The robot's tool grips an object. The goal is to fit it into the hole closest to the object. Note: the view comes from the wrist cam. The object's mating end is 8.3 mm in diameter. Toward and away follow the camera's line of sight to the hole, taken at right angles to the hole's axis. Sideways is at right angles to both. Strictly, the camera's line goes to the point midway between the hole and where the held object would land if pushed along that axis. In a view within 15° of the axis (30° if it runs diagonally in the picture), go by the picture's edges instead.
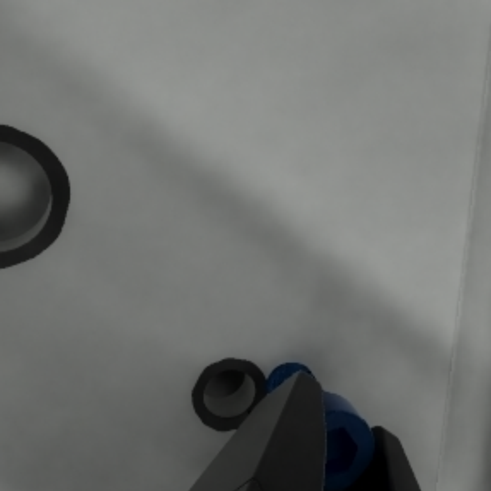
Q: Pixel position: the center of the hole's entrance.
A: [230, 394]
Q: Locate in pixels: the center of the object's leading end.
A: [289, 383]
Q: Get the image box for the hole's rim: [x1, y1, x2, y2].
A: [203, 369, 256, 419]
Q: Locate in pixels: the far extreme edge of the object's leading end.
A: [300, 403]
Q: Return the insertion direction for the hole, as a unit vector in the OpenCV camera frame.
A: [-0.32, -0.26, 0.91]
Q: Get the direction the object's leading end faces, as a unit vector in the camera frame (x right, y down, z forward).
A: [-0.32, -0.26, 0.91]
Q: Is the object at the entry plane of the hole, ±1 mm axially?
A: Yes
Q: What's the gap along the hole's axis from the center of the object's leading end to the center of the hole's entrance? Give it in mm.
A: 0 mm
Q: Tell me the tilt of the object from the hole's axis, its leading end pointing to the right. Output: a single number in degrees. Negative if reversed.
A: 0
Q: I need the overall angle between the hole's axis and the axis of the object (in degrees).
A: 0°
